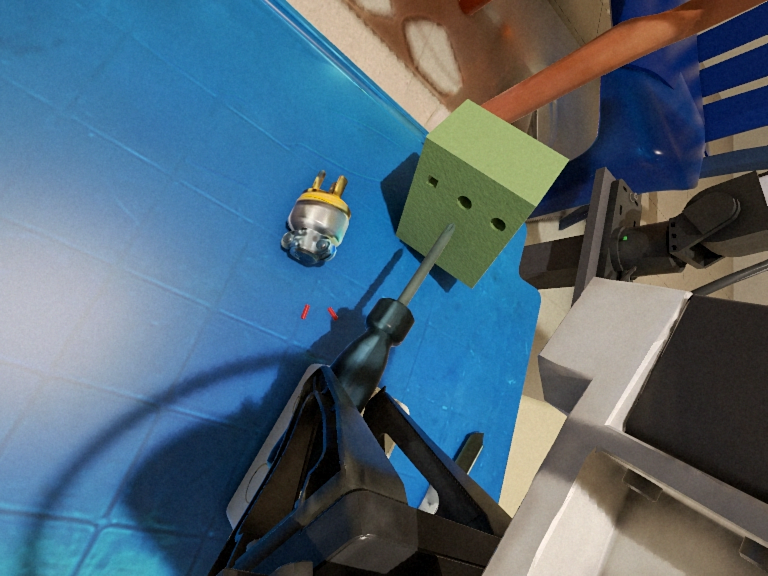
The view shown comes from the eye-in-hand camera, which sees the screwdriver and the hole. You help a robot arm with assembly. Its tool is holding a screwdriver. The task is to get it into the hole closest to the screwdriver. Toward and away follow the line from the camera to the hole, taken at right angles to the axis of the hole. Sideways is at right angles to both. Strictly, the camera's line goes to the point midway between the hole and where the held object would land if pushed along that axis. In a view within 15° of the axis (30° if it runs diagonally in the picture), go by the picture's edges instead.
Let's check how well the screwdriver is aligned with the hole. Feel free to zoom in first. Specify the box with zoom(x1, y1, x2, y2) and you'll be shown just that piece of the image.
zoom(400, 180, 500, 280)
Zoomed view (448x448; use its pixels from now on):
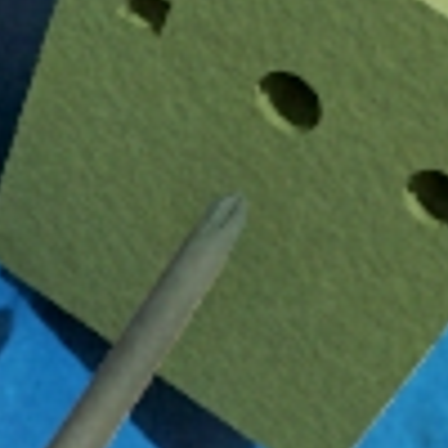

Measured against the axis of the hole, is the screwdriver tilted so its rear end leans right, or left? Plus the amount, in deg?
Right, 6°

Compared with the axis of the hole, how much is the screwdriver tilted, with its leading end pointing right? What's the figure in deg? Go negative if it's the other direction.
-6

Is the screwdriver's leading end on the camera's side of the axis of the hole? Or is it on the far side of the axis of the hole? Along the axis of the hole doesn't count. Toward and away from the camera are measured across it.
Far side

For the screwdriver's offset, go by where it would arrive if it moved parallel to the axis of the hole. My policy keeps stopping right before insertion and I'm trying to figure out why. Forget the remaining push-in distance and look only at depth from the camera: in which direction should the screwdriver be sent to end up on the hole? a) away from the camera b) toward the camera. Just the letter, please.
b

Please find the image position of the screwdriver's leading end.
(241, 195)

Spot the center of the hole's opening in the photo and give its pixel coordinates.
(288, 102)

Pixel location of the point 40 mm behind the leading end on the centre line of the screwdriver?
(104, 404)

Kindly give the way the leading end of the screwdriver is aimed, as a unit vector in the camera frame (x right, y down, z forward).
[0.50, -0.72, 0.48]

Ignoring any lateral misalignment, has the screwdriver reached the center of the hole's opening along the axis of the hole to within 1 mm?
No

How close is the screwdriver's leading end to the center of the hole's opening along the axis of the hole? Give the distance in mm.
16 mm

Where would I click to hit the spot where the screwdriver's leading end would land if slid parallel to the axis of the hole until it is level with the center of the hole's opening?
(300, 125)
